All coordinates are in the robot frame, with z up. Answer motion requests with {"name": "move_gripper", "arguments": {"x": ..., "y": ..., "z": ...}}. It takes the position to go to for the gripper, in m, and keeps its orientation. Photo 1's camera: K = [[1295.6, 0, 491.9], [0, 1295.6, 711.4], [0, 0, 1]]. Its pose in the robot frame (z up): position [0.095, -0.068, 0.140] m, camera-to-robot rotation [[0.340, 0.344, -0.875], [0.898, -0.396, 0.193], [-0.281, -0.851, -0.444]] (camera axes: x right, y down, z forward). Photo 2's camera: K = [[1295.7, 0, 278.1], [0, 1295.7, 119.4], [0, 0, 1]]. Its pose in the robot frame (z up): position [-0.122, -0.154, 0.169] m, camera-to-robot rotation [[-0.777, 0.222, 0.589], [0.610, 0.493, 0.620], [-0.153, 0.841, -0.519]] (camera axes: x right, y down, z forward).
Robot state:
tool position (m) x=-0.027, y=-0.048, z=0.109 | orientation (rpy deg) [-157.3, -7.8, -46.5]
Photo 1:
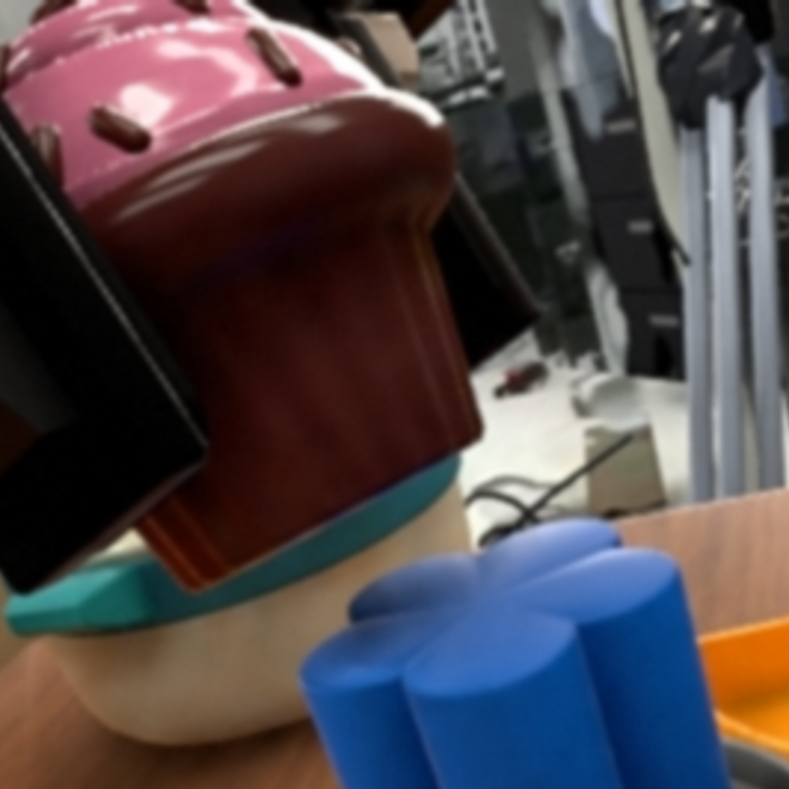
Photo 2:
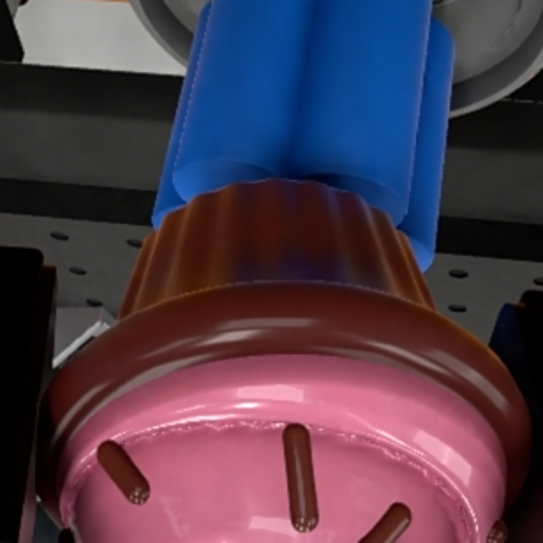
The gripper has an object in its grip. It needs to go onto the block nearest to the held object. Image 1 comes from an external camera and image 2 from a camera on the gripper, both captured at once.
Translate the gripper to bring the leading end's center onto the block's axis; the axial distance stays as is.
{"name": "move_gripper", "arguments": {"x": -0.020, "y": -0.039, "z": 0.109}}
